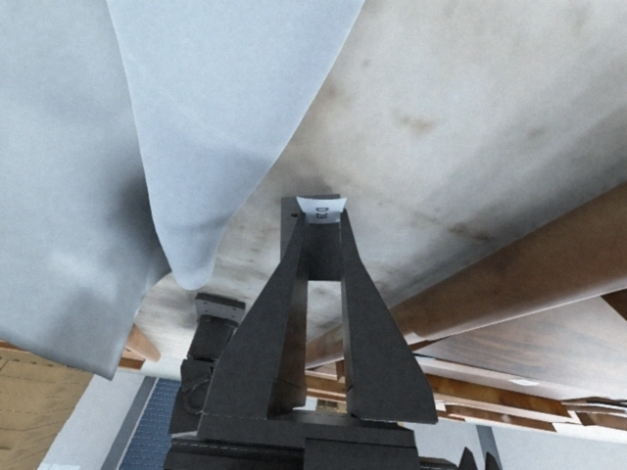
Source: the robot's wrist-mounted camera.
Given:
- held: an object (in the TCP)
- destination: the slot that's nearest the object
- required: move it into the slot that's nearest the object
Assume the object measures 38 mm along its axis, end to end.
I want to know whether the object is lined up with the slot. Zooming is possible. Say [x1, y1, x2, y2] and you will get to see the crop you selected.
[280, 150, 400, 270]
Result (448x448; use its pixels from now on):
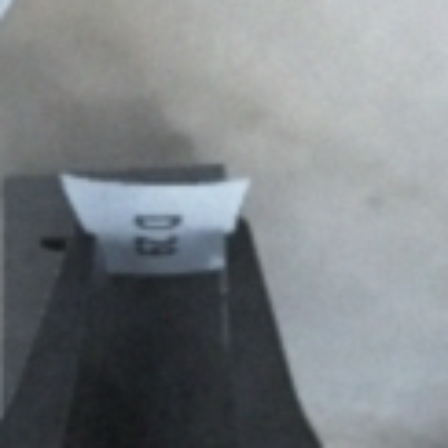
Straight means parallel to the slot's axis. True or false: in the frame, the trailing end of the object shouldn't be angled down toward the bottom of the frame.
False
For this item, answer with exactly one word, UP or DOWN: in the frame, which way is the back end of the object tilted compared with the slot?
UP
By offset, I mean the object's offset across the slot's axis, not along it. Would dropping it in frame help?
No
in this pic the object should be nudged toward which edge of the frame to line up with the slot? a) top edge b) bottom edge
a
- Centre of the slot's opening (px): (101, 244)
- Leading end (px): (164, 271)
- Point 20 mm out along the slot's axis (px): (64, 215)
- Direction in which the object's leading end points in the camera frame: [0.06, 0.19, 0.98]
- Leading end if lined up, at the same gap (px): (100, 243)
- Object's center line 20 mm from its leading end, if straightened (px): (138, 246)
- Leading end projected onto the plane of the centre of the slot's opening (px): (165, 272)
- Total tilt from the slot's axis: 9°
